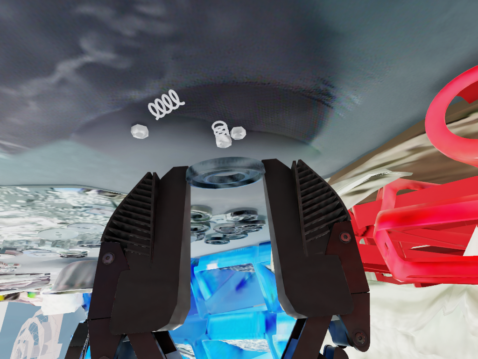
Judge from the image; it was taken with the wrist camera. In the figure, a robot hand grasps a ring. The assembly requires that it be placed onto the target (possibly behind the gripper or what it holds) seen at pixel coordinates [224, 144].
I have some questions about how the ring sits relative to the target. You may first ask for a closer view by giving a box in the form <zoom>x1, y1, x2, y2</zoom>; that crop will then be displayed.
<zoom>170, 100, 300, 230</zoom>
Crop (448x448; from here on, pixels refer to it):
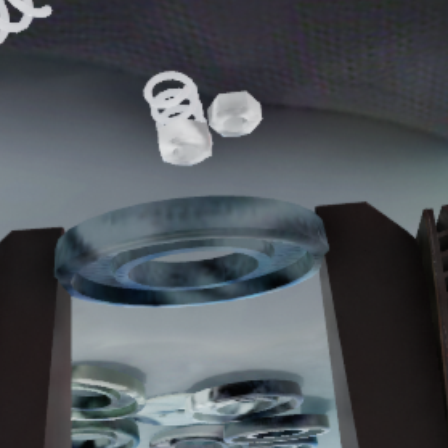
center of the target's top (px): [187, 152]
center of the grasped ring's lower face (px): [191, 243]
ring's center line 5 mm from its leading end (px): [193, 270]
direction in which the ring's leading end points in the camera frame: [-0.10, -0.96, 0.25]
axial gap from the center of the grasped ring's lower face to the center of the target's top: 17 mm
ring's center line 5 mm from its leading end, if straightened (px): [193, 268]
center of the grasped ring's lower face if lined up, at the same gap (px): [193, 236]
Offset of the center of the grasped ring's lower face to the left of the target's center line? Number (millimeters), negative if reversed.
1
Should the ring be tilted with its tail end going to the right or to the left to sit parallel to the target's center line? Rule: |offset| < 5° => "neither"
neither
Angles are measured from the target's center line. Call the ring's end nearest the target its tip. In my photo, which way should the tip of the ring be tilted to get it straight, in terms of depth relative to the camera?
Away from the camera
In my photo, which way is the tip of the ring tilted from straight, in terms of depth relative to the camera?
Toward the camera
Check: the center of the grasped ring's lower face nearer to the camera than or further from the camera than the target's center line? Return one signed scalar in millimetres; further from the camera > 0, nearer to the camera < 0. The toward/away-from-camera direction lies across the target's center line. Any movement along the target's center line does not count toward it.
2
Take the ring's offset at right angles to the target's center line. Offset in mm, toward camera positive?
-2 mm
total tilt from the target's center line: 9.9°
